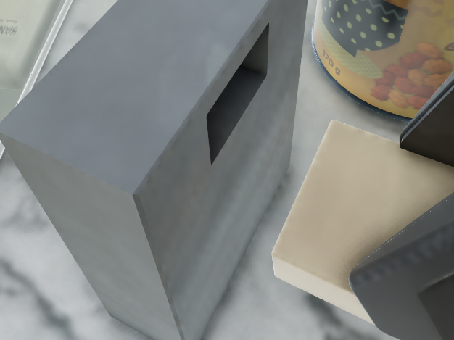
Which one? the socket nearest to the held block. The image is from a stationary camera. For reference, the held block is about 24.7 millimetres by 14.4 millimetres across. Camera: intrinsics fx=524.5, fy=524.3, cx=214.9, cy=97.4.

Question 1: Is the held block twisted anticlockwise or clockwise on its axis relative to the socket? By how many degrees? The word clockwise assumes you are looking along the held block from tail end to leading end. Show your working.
Across its leading end, its midline runs from [271, 266] to [329, 137]
Matched to the socket, that would run from [271, 261] to [328, 143]
So it's rolled about 10° anticlockwise
Final answer: 10 degrees anticlockwise
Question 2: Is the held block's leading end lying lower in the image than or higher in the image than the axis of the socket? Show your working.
Leading end at [302, 197], socket at [240, 92]
Gap along the axis ≈ 18.5 mm
Pushed straight in, it lands at [205, 157]
Its miss has a component of 72.7 px toward the bottom of the picture
Scale that way ≈ 5.42 px/mm
Offset = 72.7 / 5.42 = 13.4 mm
Final answer: lower
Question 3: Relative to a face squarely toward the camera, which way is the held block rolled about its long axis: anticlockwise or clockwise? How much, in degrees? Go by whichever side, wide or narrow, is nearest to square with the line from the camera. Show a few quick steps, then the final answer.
Across its leading end, its midline runs from [271, 266] to [329, 137]
Square to the camera, that would run from [274, 268] to [329, 129]
So it's rolled about 19° clockwise
Final answer: 19 degrees clockwise
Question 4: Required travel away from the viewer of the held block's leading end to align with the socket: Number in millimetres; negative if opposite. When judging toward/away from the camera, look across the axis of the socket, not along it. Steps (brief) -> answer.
Leading end at [302, 197], socket at [240, 92]
Gap along the axis ≈ 18.5 mm
Pushed straight in, it lands at [205, 157]
Its miss has a component of 9.5 px toward the viewer
Scale that way ≈ 1.63 px/mm
Offset = 9.5 / 1.63 = 5.8 mm
Final answer: 5.8
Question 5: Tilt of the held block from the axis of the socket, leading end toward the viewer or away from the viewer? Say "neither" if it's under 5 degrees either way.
neither
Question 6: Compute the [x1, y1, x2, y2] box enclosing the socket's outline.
[206, 21, 269, 165]
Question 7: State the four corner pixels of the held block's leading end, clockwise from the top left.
[331, 117], [327, 154], [273, 276], [270, 254]
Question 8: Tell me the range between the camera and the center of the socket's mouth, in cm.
10.0 cm
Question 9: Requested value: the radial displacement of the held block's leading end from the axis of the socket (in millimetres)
14.6
